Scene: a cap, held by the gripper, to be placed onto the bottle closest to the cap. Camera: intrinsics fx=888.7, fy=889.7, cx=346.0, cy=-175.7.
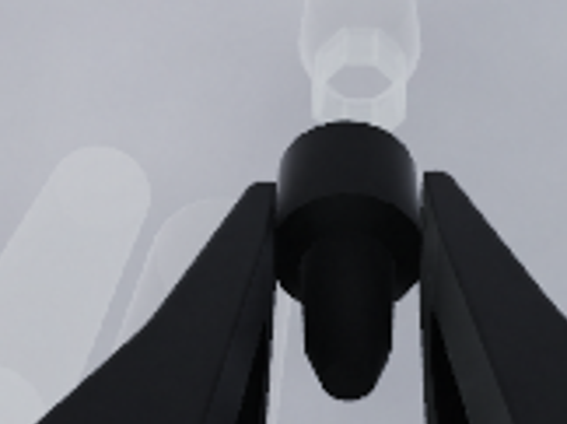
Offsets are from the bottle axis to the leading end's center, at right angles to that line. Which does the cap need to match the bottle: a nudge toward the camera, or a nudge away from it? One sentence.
It needs a nudge toward the camera.
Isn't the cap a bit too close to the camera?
No
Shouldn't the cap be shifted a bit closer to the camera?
Yes
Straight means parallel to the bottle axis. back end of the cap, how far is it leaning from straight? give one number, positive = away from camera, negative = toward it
+10°
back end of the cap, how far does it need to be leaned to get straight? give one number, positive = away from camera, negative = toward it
-10°
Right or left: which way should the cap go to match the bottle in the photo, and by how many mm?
Right, 1.4 mm
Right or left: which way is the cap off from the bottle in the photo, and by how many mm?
Left, 1.4 mm
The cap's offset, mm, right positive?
-1.4 mm
